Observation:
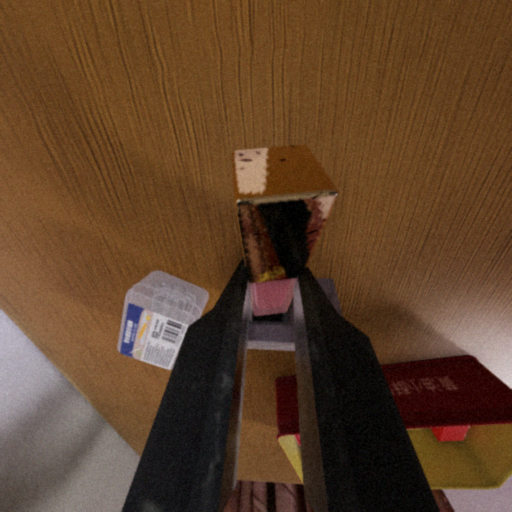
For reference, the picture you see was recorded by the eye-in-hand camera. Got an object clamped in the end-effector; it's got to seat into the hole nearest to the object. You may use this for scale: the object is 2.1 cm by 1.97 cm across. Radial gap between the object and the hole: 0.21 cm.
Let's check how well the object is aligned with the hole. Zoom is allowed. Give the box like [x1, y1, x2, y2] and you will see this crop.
[190, 220, 350, 380]
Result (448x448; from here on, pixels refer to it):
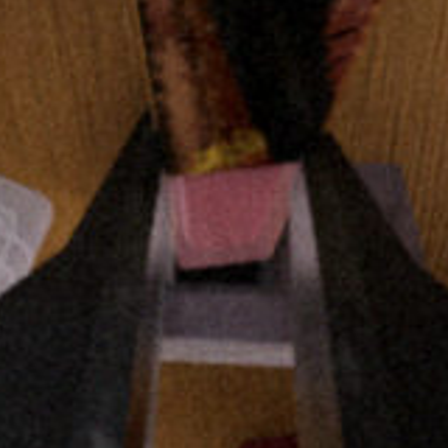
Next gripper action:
Roll the object 9.3 degrees clockwise, as seen from its rear end. Then push it straight in.
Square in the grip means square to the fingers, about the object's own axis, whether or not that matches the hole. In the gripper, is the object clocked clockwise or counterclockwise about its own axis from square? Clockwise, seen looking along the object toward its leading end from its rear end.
Counterclockwise
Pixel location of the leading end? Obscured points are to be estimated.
x=217, y=217
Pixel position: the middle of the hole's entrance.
x=219, y=228
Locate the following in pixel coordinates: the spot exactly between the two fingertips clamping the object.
x=229, y=108
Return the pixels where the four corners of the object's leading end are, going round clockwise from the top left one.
x=169, y=180, x=251, y=170, x=271, y=259, x=179, y=271
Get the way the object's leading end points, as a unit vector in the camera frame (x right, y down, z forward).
[0.03, 0.57, 0.82]
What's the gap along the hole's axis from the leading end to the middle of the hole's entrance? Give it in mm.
6.5 mm
